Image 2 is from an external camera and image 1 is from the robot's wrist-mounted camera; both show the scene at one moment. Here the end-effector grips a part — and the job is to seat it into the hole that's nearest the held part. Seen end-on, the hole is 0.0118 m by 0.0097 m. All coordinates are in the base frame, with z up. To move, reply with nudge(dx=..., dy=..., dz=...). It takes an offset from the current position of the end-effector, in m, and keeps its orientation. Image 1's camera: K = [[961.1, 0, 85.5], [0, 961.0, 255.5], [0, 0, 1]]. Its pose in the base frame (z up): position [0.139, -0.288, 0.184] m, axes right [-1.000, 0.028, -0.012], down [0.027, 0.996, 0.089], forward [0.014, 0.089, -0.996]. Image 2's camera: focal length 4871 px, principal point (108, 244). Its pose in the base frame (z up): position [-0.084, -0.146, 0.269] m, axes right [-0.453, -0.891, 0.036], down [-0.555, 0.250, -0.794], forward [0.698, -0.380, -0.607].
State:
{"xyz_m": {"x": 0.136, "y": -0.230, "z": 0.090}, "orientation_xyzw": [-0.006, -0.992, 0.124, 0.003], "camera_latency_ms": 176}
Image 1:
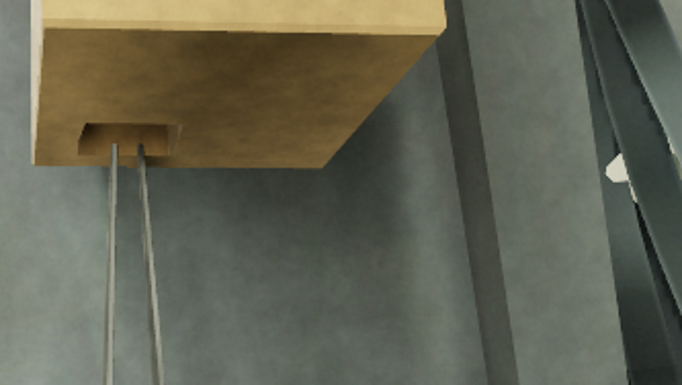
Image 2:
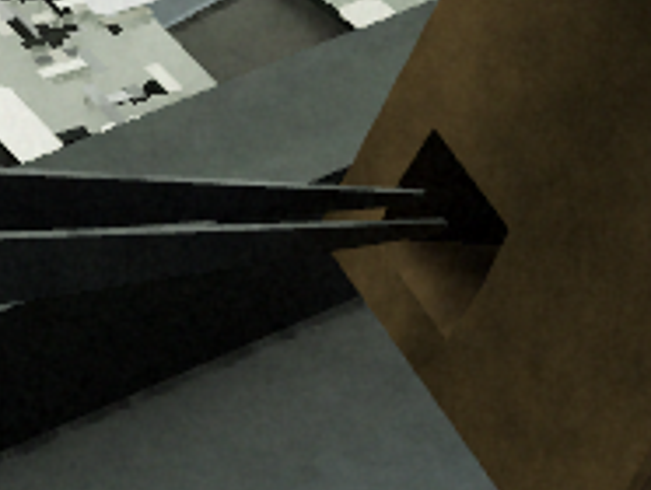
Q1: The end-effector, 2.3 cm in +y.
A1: nudge(dx=0.000, dy=0.023, dz=0.000)
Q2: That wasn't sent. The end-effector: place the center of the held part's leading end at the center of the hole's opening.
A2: nudge(dx=0.000, dy=-0.001, dz=-0.002)
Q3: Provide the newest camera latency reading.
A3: 176 ms
